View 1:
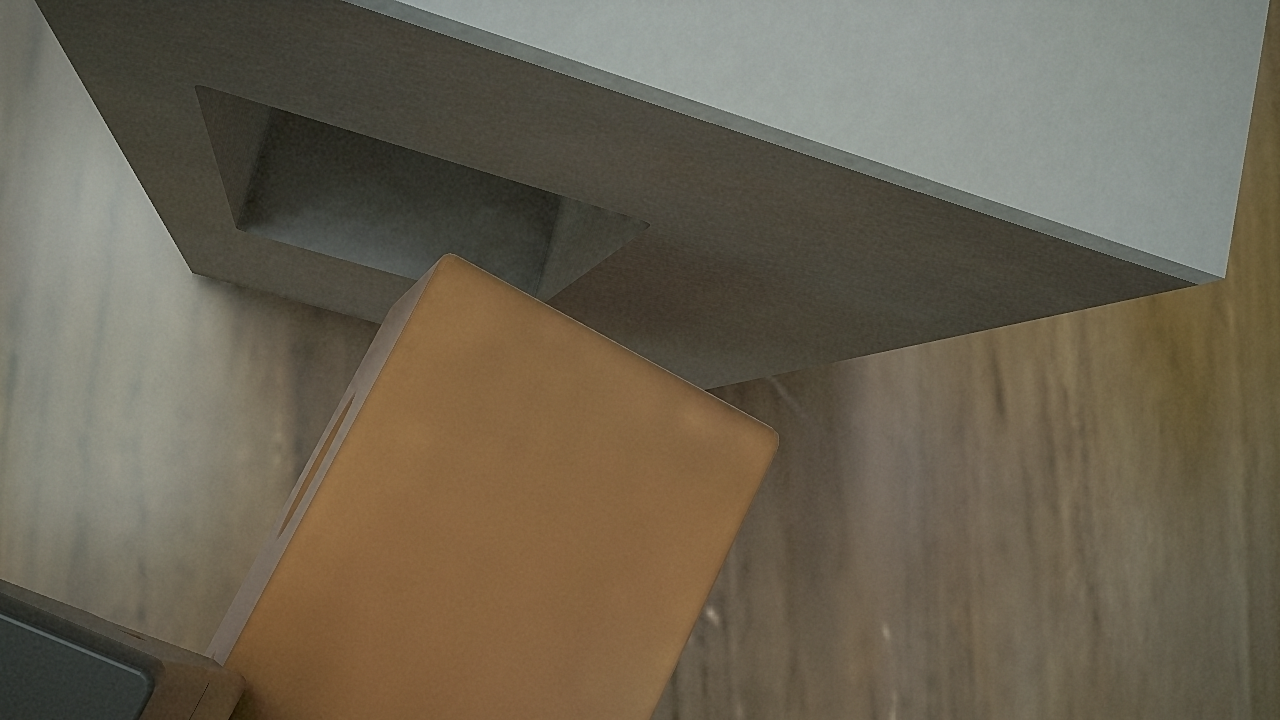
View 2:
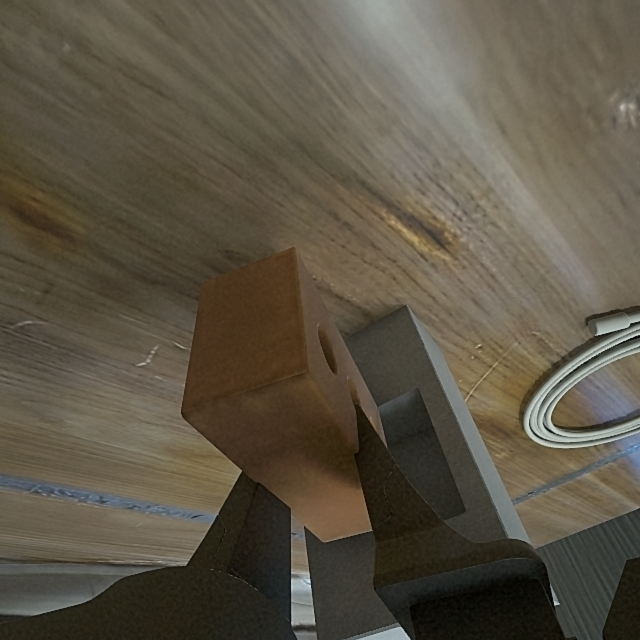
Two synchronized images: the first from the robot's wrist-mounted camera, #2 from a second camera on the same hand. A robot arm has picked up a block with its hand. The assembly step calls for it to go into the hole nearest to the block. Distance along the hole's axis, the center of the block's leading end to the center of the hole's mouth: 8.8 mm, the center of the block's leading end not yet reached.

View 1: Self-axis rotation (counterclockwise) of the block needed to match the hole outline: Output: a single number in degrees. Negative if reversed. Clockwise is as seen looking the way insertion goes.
+2
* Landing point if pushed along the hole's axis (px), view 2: (362, 475)
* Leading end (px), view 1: (557, 355)
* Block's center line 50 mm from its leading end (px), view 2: (310, 409)
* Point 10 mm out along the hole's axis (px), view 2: (389, 451)
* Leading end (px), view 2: (353, 469)
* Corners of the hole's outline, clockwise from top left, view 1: (193, 82), (653, 223), (531, 312), (236, 229)
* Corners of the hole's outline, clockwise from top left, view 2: (349, 420), (418, 387), (466, 512), (378, 545)
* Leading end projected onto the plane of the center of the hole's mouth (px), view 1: (577, 277)
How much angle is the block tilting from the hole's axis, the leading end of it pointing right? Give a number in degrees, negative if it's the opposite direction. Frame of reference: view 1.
+13
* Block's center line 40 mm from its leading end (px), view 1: (379, 705)
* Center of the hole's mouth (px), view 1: (405, 227)
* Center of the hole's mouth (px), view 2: (399, 459)
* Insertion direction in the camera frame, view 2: [0.55, 0.54, 0.64]
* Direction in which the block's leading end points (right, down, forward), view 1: [0.44, -0.88, 0.16]
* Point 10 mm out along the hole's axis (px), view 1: (380, 319)
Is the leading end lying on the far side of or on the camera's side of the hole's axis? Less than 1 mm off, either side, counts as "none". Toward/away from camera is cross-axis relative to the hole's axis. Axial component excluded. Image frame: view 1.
Far side
